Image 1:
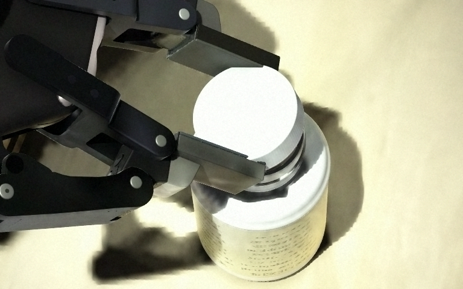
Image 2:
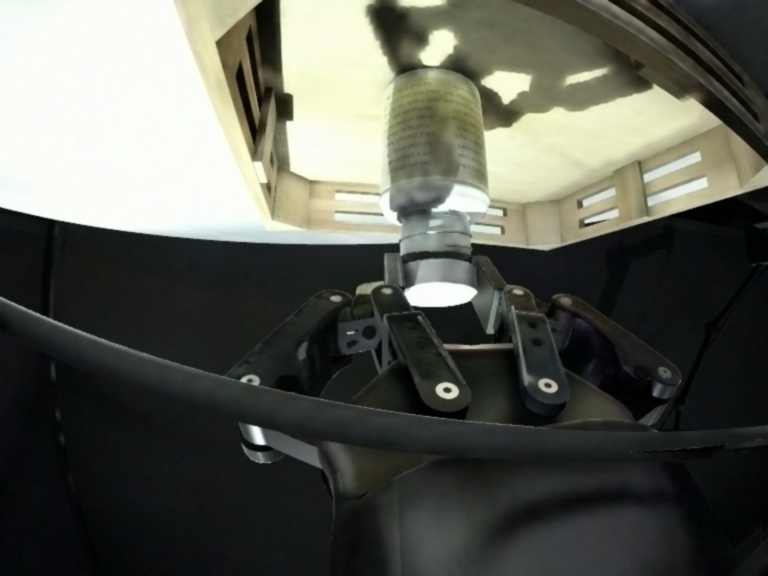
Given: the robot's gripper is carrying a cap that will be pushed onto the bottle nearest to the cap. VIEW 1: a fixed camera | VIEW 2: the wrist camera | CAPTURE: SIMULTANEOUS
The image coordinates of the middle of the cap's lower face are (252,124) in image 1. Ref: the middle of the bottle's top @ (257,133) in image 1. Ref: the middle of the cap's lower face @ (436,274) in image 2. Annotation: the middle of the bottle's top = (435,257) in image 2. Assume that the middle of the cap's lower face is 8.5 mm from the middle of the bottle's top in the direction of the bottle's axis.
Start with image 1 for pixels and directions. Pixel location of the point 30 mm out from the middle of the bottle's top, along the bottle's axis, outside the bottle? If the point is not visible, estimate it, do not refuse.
(255,99)
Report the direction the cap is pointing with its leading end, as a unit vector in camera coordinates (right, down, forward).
[0.26, 0.41, 0.87]
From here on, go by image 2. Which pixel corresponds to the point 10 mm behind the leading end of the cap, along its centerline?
(436,293)
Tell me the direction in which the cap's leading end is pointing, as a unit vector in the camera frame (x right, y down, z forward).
[0.01, -0.95, 0.31]
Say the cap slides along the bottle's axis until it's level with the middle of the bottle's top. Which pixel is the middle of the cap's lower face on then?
(435,256)
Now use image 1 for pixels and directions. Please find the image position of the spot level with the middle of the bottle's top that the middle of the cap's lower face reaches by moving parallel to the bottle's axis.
(252,133)
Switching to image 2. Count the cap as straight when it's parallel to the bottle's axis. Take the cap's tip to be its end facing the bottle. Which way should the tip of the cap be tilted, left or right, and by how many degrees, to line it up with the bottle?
Right, 2 degrees
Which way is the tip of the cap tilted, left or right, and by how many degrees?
Left, 2 degrees
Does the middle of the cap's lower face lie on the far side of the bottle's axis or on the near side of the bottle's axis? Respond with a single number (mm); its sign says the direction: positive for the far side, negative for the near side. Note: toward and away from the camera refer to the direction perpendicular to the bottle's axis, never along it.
-2
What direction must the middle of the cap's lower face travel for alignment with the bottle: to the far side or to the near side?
Far side
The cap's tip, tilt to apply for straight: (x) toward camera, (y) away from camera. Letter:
x
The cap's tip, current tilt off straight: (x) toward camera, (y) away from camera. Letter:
y
